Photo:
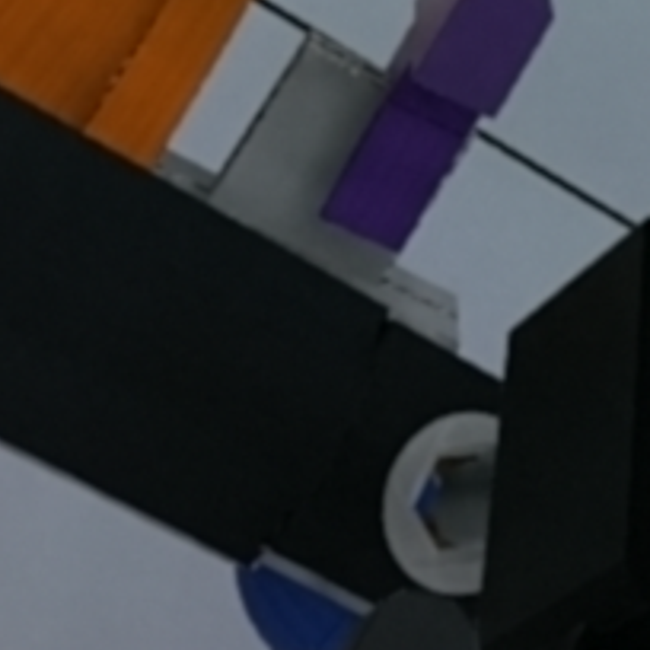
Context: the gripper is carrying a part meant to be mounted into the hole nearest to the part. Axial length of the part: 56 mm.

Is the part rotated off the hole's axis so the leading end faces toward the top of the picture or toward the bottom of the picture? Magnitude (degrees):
down, 5°
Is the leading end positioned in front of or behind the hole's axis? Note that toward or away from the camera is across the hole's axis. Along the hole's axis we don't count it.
in front
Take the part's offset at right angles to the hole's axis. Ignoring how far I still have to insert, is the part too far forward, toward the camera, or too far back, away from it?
It's too far forward.
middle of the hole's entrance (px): [466, 502]
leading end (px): [449, 507]
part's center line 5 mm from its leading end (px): [474, 504]
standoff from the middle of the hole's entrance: 4.9 mm
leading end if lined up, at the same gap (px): [486, 504]
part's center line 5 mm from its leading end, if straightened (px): [470, 510]
